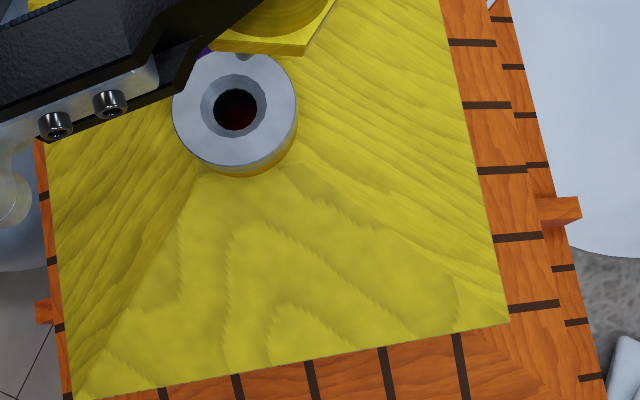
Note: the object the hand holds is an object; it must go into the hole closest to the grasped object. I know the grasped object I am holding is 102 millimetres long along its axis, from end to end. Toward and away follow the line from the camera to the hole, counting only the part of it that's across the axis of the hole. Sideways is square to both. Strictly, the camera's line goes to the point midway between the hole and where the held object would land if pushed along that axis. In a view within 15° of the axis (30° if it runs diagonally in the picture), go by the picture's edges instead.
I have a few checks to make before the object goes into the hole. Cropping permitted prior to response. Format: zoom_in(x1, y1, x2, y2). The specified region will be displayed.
zoom_in(120, 0, 350, 230)
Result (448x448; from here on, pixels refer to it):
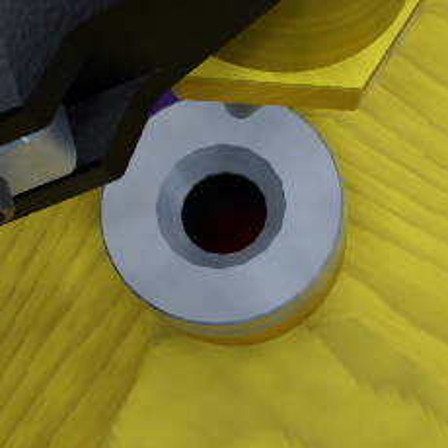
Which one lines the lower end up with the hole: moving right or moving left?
Left
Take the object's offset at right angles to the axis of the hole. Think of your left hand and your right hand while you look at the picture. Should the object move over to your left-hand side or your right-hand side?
It should move over to the left-hand side.
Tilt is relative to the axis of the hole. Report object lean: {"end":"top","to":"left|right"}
{"end":"top","to":"right"}
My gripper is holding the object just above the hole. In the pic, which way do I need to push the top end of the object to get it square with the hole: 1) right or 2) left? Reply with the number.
2
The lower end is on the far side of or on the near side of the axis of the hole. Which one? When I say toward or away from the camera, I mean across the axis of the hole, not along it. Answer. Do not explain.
Far side
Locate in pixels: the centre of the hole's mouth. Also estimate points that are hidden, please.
[220, 206]
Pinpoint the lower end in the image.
[240, 104]
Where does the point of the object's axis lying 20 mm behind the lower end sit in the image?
[257, 25]
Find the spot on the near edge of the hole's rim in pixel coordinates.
[243, 259]
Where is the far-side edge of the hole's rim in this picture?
[198, 153]
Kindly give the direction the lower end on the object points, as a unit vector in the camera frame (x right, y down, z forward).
[-0.16, 0.27, 0.95]
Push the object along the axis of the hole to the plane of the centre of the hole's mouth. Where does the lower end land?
[258, 151]
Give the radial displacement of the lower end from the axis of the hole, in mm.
8 mm
